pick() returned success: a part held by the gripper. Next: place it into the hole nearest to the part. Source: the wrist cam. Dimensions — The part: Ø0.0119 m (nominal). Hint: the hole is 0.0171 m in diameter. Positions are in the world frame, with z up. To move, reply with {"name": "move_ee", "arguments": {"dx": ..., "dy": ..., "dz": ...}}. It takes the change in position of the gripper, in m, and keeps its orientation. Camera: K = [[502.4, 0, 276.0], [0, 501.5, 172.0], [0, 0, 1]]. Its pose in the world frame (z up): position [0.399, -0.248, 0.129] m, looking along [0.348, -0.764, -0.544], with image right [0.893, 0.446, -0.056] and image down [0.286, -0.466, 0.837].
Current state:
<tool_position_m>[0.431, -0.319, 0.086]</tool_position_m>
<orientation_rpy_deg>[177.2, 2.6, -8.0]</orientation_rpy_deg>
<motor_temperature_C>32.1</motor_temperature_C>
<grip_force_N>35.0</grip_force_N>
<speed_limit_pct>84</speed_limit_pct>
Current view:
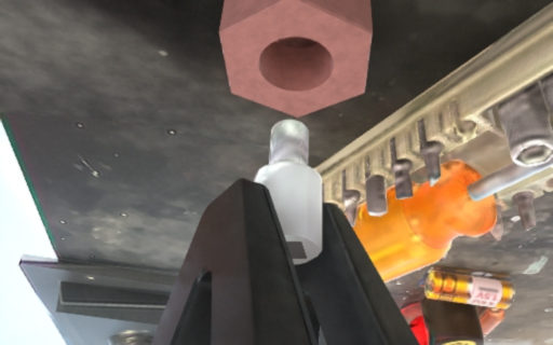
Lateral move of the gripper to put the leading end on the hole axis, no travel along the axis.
{"name": "move_ee", "arguments": {"dx": 0.004, "dy": -0.007, "dz": 0.000}}
